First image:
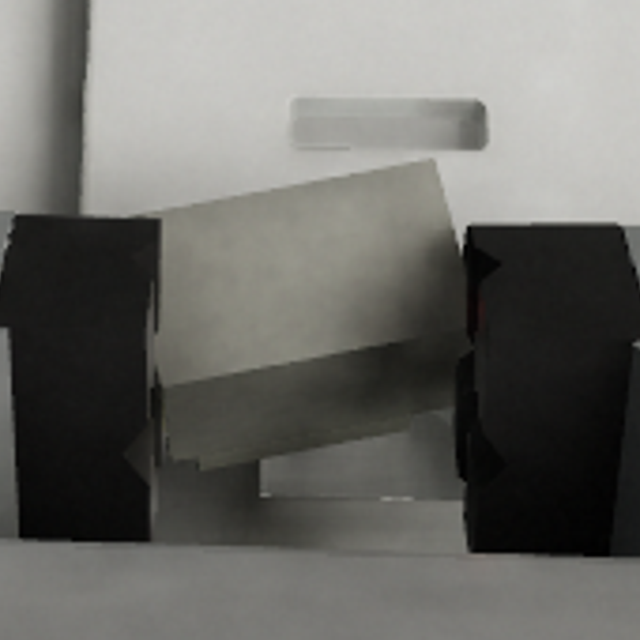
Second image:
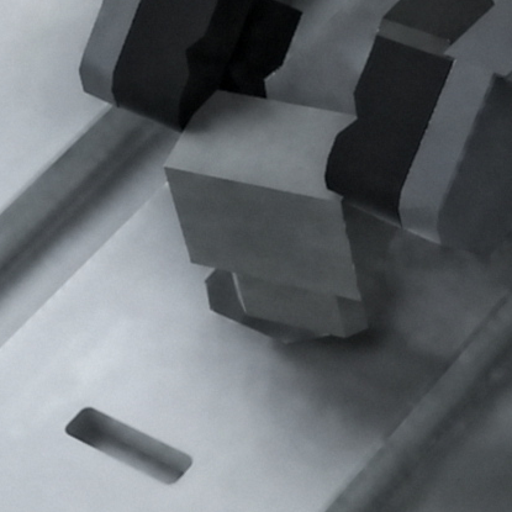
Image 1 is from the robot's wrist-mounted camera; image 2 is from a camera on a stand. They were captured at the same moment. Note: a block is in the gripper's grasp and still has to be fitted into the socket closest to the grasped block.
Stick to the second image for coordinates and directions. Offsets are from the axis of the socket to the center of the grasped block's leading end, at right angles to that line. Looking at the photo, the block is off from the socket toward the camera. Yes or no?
Yes
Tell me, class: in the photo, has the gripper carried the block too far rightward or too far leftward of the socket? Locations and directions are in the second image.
It has carried it too far rightward.
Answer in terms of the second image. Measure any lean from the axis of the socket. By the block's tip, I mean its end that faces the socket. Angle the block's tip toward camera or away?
toward
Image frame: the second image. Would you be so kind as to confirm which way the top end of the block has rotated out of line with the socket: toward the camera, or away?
Toward
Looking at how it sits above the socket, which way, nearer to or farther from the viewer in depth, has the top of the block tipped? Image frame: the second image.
Toward the viewer
